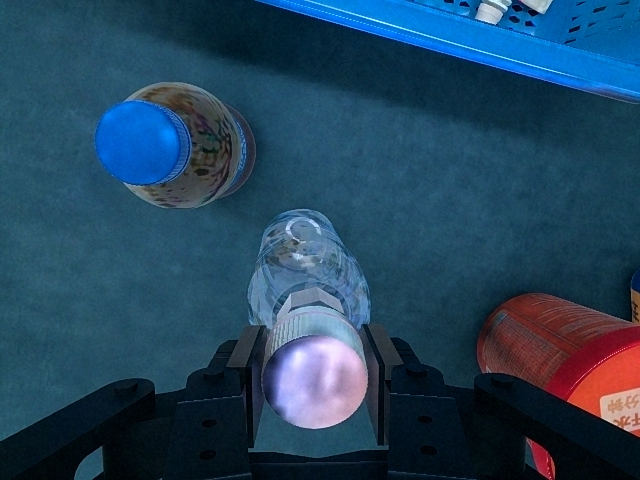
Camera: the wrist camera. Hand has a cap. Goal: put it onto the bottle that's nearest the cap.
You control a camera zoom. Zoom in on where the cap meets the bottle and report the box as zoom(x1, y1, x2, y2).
zoom(210, 280, 390, 460)
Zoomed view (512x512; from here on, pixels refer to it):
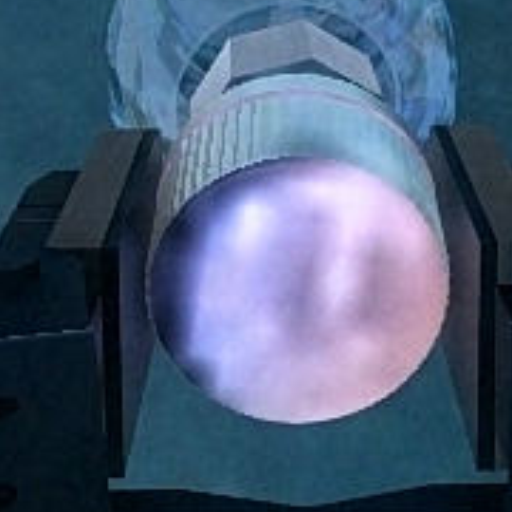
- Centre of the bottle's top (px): (295, 161)
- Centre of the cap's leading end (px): (296, 201)
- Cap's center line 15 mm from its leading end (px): (297, 269)
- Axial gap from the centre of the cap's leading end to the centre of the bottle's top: 9.9 mm
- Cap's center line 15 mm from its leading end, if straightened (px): (305, 261)
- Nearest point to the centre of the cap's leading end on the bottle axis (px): (300, 194)
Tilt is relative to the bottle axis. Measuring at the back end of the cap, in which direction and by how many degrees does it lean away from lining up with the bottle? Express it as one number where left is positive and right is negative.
+3°
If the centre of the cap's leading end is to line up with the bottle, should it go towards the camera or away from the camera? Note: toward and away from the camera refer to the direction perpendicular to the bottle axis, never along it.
Towards
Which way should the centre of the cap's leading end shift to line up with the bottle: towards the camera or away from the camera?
Towards
